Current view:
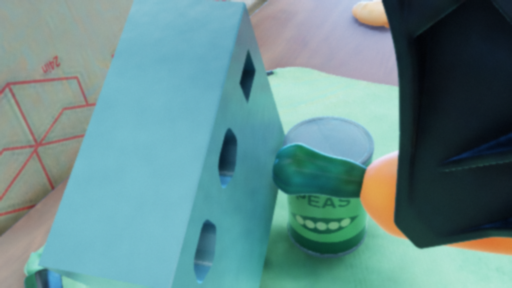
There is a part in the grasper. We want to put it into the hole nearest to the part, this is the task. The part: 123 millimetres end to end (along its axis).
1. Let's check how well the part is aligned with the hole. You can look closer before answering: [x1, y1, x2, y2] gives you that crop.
[150, 8, 430, 288]
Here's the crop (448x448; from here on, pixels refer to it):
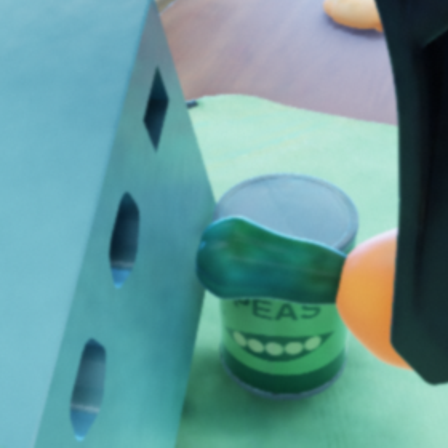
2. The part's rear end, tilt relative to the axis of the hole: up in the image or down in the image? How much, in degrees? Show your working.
Leading end at (199, 251)
30 mm back along its center line: (341, 278)
If it were straight, that would be at (342, 268)
The difference has a component of 10.1 px down in the image
At about 4.9 px/mm, that's 10.1 / 4.9 = 2.1 mm
Its rear end leans asin(2.1 / 30) = 4° that way, so its leading end points up in the image
=> Down, 4°
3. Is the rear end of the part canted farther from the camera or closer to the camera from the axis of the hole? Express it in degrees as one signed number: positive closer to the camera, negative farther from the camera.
-2
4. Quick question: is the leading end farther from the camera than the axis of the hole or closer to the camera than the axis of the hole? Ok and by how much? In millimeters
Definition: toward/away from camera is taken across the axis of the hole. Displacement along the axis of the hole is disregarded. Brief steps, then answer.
Leading end at (199, 251), hole at (125, 239)
Gap along the axis ≈ 16.9 mm
Pushed straight in, it lands at (124, 242)
Its miss has a component of 0.5 px closer to the camera
Scale that way ≈ 1.35 px/mm
Offset = 0.5 / 1.35 = 0.4 mm
=> Closer, 0.4 mm
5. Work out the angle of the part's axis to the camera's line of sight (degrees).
80°
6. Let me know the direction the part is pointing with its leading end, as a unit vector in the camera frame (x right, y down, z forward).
[-0.96, -0.18, 0.22]
